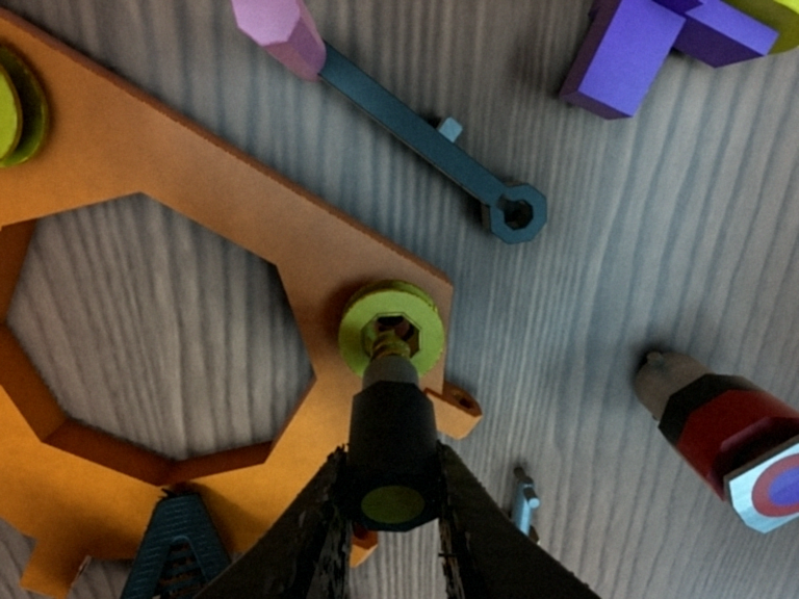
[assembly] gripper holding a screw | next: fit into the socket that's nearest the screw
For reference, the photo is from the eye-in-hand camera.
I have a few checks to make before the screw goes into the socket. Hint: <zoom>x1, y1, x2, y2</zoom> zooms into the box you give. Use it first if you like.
<zoom>320, 310, 510, 500</zoom>
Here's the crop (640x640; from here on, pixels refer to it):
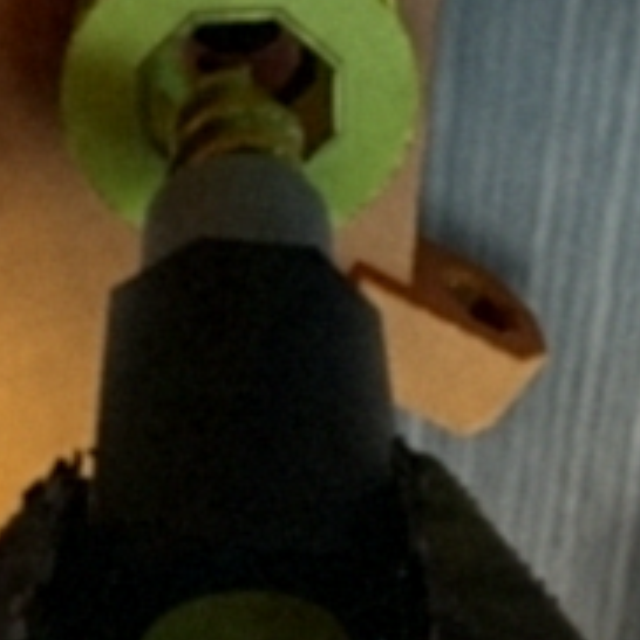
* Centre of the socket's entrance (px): [239, 104]
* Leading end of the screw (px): [234, 114]
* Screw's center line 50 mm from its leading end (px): [244, 603]
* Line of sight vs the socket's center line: 27°
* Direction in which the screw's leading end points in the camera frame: [-0.03, -0.52, 0.85]
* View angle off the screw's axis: 38°
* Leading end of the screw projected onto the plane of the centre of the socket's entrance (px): [234, 106]
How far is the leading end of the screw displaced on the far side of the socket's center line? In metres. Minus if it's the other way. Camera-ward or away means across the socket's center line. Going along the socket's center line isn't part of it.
+0.0001
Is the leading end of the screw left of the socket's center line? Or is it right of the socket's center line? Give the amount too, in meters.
Left, 0.0005 m
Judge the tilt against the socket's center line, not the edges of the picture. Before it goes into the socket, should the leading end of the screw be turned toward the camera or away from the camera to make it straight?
away
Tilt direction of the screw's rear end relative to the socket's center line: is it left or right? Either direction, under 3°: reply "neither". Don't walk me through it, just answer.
neither
